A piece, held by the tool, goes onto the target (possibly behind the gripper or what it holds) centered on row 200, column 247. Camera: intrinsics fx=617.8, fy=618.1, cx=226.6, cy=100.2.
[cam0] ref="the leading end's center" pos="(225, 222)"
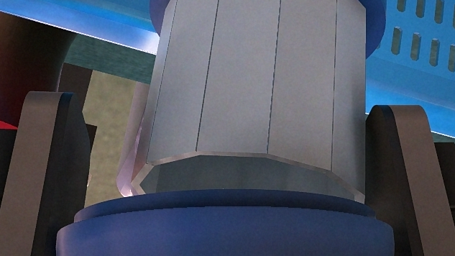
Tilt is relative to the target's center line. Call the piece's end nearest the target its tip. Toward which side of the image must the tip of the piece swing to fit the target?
Right

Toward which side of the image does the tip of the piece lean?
Left

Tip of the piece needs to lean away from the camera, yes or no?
Yes

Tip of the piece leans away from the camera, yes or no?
No

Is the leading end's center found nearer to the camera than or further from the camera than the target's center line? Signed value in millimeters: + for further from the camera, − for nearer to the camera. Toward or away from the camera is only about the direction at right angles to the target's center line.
-14
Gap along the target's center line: 9 mm
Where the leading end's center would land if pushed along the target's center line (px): (231, 166)
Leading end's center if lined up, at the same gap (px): (242, 251)
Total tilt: 11°
